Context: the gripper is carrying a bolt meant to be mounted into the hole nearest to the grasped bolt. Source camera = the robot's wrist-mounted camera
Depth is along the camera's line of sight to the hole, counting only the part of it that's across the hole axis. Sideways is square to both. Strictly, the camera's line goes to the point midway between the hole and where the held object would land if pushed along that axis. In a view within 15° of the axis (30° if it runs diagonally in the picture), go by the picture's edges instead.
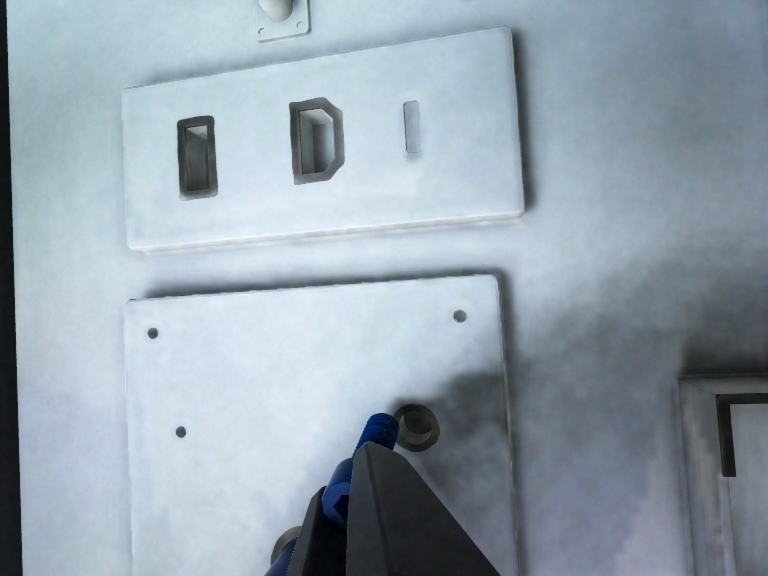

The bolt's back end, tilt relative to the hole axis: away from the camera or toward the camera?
away
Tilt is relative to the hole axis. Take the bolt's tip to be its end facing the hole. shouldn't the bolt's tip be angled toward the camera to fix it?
no
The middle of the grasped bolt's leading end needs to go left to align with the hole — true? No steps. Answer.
no
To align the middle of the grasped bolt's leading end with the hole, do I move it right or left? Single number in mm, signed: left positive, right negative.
-7.2
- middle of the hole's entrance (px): [414, 427]
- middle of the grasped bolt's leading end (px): [383, 426]
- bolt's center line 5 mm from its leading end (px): [379, 437]
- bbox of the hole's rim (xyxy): [398, 411, 431, 444]
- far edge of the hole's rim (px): [406, 442]
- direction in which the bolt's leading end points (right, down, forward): [0.21, -0.30, 0.93]
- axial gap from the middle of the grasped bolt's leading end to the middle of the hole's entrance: 7.4 mm
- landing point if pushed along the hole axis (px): [388, 419]
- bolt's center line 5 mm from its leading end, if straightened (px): [379, 431]
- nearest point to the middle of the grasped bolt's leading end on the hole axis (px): [411, 435]
